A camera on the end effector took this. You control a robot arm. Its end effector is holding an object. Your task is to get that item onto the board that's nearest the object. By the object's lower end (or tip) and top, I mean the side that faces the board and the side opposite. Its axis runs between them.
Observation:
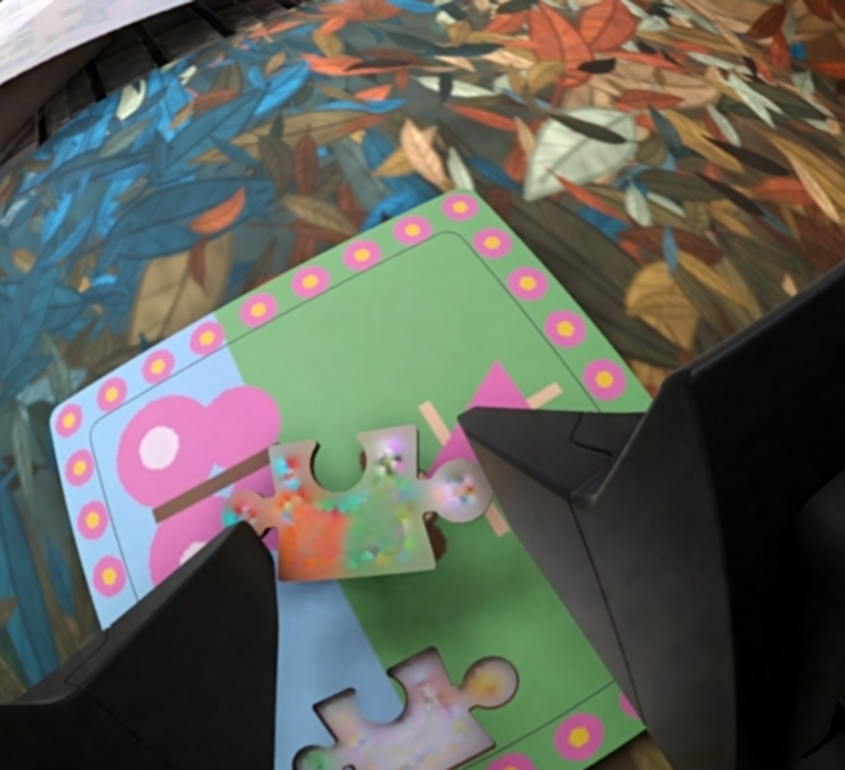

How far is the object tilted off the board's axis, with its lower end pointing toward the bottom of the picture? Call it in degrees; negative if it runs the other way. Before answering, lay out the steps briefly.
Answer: Lower end at (351, 506)
10 mm back along its center line: (334, 501)
If it were straight, that would be at (340, 494)
The difference has a component of 6.7 px toward the bottom of the picture
At about 5.7 px/mm, that's 6.7 / 5.7 = 1.2 mm
Its top leans asin(1.2 / 10) = 7° that way, so its lower end points toward the top of the picture
Answer: -7
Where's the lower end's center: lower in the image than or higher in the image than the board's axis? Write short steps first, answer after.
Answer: Lower end at (351, 506), board at (366, 520)
Gap along the axis ≈ 20.1 mm
Pushed straight on, it lands at (367, 524)
Its miss has a component of 4.2 px toward the bottom of the picture
Scale that way ≈ 4.36 px/mm
Offset = 4.2 / 4.36 = 1.0 mm
Answer: lower
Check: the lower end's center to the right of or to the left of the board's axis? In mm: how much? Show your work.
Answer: Lower end at (351, 506), board at (366, 520)
Gap along the axis ≈ 20.1 mm
Pushed straight on, it lands at (367, 524)
Its miss has a component of 0.6 px to the right
Scale that way ≈ 4.42 px/mm
Offset = 0.6 / 4.42 = 0.1 mm
Answer: 0.1 mm right
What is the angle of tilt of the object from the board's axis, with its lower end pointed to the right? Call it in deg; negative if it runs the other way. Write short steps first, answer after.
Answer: Lower end at (351, 506)
10 mm back along its center line: (334, 501)
If it were straight, that would be at (340, 494)
The difference has a component of 6.4 px to the left
At about 5.76 px/mm, that's 6.4 / 5.76 = 1.1 mm
Its top leans asin(1.1 / 10) = 6° that way, so its lower end points to the right
Answer: 6
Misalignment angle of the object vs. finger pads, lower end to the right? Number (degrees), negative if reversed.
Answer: -1
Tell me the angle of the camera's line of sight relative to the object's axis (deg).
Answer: 18
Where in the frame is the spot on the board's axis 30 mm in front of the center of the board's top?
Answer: (339, 489)
